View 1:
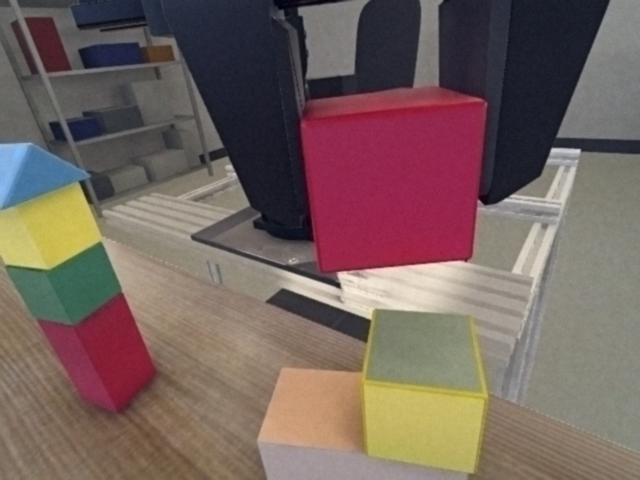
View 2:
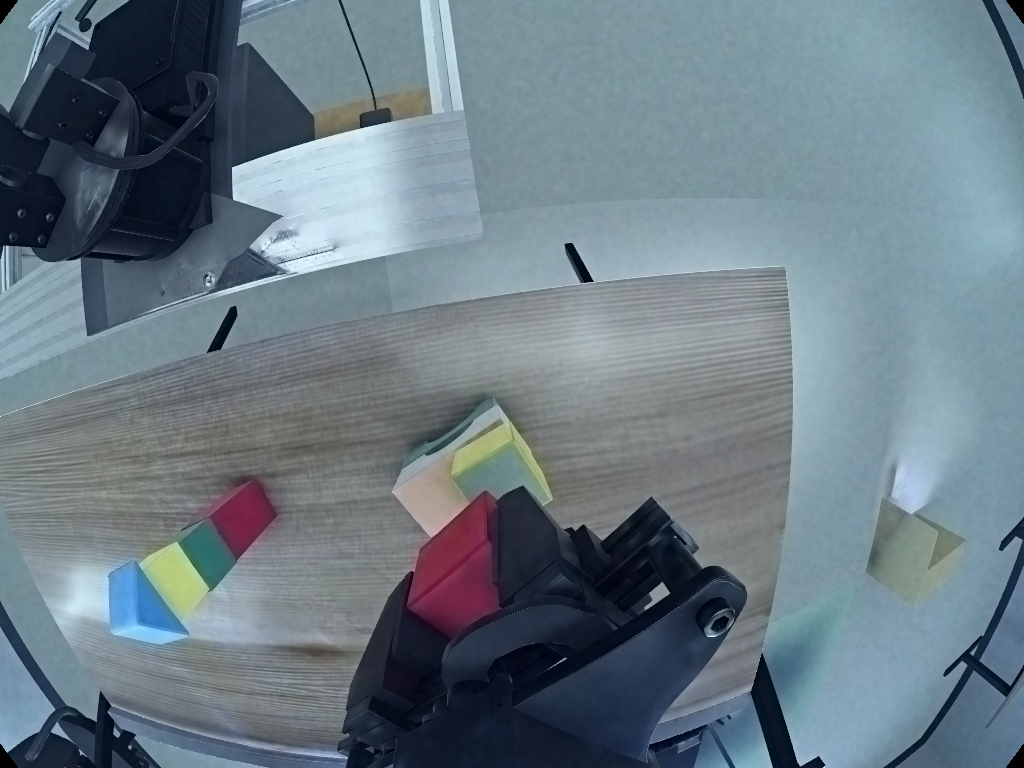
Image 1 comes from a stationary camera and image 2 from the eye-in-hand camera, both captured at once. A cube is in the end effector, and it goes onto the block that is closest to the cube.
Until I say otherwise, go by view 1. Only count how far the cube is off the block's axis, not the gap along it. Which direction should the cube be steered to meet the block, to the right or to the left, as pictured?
It should be steered to the right.

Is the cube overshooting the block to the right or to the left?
left

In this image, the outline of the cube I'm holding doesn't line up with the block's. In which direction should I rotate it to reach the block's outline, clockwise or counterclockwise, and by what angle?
Clockwise, 14°.
